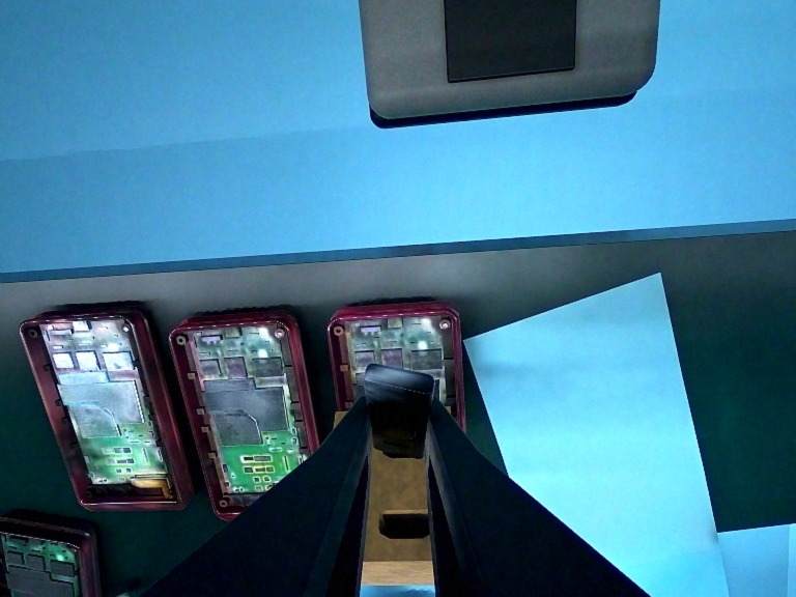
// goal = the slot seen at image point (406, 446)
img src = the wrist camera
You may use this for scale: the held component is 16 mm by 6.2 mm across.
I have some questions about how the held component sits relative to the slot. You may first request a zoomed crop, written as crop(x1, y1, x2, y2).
crop(220, 267, 550, 597)
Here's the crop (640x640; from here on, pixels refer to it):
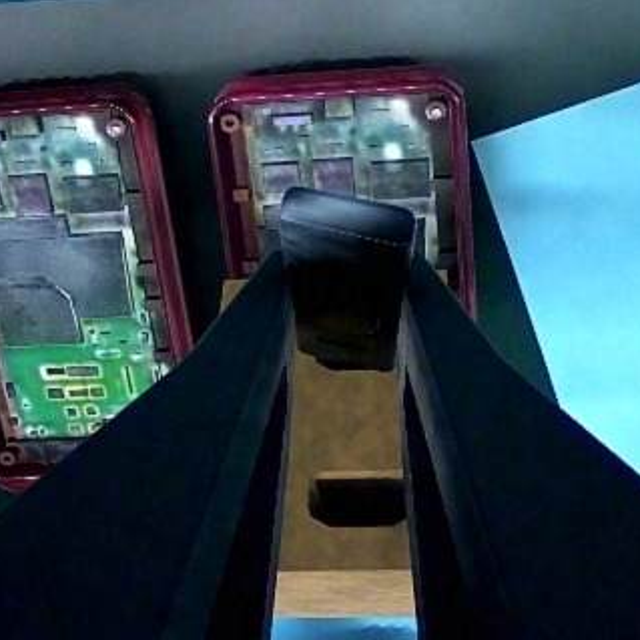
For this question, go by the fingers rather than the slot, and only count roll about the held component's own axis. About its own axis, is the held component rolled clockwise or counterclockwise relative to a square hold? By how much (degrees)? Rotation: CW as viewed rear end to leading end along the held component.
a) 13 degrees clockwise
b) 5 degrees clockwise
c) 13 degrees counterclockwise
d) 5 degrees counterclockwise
a
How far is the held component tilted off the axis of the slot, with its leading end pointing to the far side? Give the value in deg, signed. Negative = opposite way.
7
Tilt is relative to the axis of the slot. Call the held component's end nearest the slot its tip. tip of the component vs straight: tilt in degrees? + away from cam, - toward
+7°
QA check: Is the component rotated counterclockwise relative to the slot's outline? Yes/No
No
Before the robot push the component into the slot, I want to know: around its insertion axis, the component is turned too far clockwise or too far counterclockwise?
Too far clockwise
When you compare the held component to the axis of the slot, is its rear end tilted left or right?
right
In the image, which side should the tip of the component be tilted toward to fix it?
Right
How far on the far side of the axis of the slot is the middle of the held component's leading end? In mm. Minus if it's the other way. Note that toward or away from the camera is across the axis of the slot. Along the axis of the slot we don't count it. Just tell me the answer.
-12.8
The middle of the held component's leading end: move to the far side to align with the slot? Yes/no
yes
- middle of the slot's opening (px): (361, 347)
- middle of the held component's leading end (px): (347, 349)
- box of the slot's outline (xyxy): [314, 325, 409, 371]
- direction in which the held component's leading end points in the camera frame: [0.00, 0.62, 0.79]
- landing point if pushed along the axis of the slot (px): (365, 416)
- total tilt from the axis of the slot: 9 degrees
